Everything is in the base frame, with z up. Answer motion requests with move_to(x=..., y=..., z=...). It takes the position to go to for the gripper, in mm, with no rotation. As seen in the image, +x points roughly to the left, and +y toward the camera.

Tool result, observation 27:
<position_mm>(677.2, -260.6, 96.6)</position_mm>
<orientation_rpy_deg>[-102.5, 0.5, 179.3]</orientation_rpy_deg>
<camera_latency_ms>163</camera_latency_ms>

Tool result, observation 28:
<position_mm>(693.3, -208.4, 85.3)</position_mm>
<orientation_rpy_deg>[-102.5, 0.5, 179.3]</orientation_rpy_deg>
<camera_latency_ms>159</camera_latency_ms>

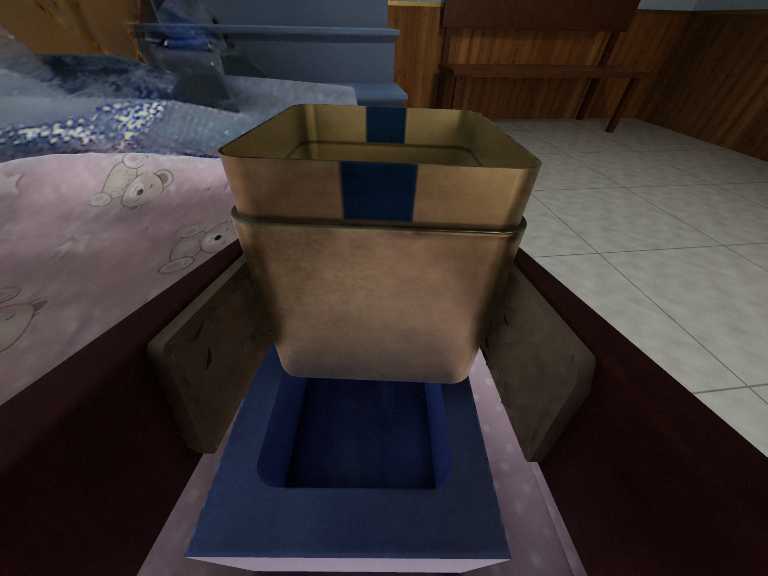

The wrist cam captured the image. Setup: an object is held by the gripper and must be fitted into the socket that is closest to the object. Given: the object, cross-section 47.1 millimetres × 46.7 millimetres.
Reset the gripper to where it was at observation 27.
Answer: move_to(x=677.2, y=-260.6, z=96.6)
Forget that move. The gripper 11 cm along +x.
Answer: move_to(x=803.3, y=-208.4, z=85.3)
